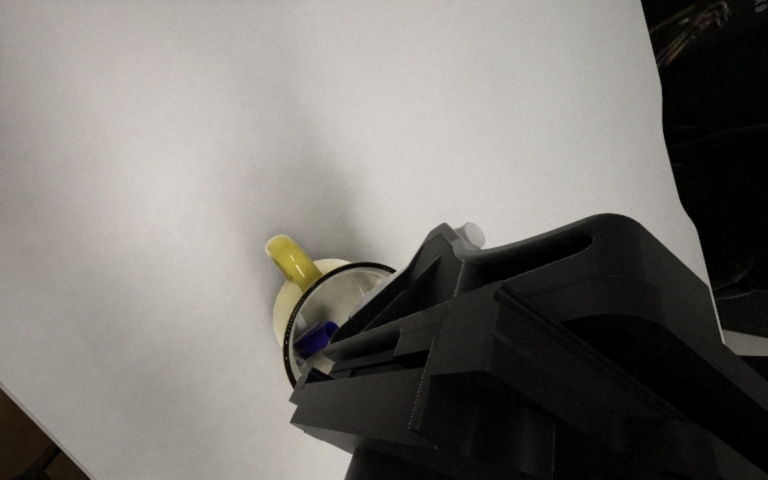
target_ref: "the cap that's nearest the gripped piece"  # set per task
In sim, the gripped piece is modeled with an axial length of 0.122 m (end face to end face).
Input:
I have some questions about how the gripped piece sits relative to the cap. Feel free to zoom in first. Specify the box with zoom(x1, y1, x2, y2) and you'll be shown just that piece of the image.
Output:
zoom(300, 290, 400, 390)
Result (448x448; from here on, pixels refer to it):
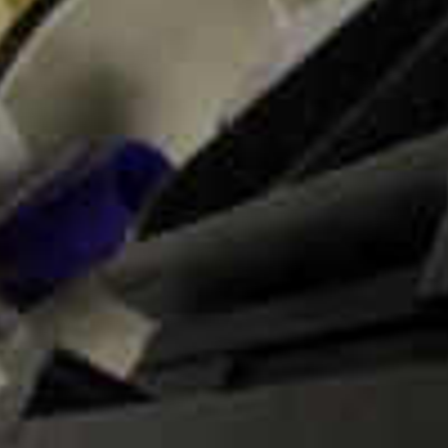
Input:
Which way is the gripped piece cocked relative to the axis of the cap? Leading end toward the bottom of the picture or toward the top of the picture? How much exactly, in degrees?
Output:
Hard to tell from this view: probably between 8° up and 26° down. I'd look again from closer, or from another side.
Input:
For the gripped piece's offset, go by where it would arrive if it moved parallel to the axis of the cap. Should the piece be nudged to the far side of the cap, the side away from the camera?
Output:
Yes
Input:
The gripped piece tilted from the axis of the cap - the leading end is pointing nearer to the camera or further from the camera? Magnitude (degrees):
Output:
Hard to tell from this view: probably between 10° further and 43° further. I'd look again from closer, or from another side.
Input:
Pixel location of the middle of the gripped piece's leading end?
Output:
(221, 131)
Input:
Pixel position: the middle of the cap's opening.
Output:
(145, 183)
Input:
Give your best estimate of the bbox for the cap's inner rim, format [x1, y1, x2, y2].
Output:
[112, 146, 176, 222]
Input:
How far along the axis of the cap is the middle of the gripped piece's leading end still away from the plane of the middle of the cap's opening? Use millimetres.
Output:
22.8 mm
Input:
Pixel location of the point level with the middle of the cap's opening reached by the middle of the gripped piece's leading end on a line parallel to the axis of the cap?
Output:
(134, 190)
